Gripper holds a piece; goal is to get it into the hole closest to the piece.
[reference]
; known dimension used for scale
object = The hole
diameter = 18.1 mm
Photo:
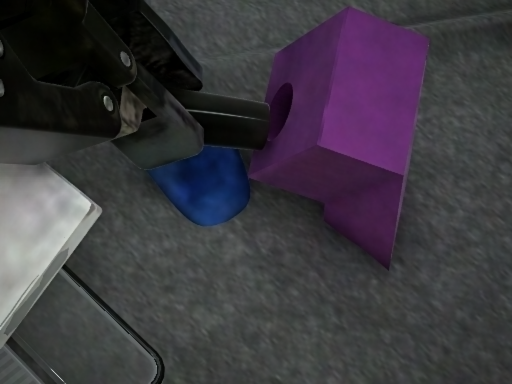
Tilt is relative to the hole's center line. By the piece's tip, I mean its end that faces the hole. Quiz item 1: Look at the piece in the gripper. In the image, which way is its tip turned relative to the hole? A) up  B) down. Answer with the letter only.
A
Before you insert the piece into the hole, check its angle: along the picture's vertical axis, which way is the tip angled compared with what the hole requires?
Up
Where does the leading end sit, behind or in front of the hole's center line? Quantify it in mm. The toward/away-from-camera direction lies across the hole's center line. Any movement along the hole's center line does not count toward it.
Behind, 3 mm
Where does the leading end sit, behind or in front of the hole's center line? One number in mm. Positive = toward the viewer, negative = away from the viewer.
-3
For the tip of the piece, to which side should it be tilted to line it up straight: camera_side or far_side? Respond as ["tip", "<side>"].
["tip", "far_side"]
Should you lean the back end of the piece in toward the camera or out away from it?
toward
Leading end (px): (264, 127)
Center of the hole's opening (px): (278, 111)
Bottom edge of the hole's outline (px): (268, 140)
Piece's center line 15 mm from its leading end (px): (214, 120)
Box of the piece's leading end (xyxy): [257, 103, 270, 151]
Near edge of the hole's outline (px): (288, 114)
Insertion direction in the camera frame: [0.89, 0.30, 0.34]
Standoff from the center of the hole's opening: 2 mm
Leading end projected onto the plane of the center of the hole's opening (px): (268, 128)
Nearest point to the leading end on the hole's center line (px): (274, 109)
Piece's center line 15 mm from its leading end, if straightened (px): (218, 110)
